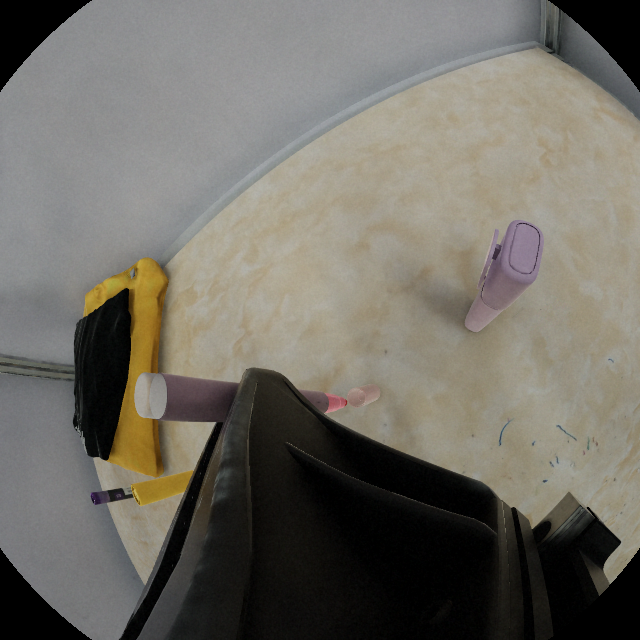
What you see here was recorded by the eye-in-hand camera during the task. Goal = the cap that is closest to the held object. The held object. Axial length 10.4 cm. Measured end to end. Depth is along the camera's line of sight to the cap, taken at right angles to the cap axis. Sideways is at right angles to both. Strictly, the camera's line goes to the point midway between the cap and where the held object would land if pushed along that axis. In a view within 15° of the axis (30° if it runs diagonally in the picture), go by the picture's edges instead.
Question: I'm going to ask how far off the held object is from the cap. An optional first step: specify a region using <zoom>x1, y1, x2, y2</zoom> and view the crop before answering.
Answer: <zoom>290, 360, 390, 460</zoom>
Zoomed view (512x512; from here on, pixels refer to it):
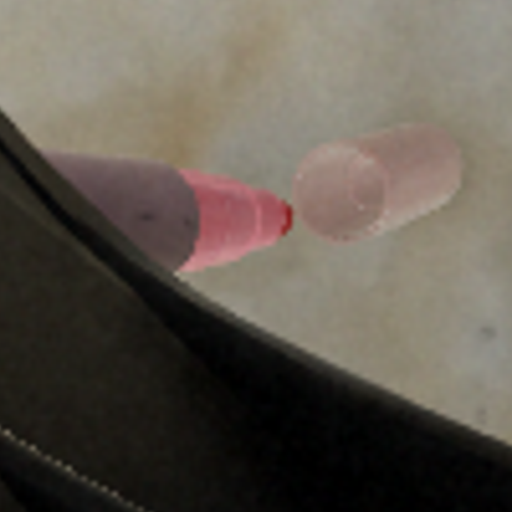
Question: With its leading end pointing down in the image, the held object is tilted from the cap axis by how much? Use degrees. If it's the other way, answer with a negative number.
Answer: 7
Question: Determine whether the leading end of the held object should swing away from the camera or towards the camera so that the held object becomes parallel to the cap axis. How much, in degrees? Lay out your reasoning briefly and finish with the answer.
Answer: If it were straight, the held object would be seen about 20° from end-on
It's seen about 27° from end-on
Its back end leans 27 - 20 = 7° away from the camera, so its leading end points towards the camera
So: 7° away
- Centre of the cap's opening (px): x=340, y=193
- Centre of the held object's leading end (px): x=284, y=217
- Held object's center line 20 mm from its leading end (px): x=183, y=221
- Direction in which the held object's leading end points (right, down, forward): [0.54, 0.24, 0.81]
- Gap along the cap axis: 23.0 mm
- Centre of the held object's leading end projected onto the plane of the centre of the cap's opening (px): x=346, y=196
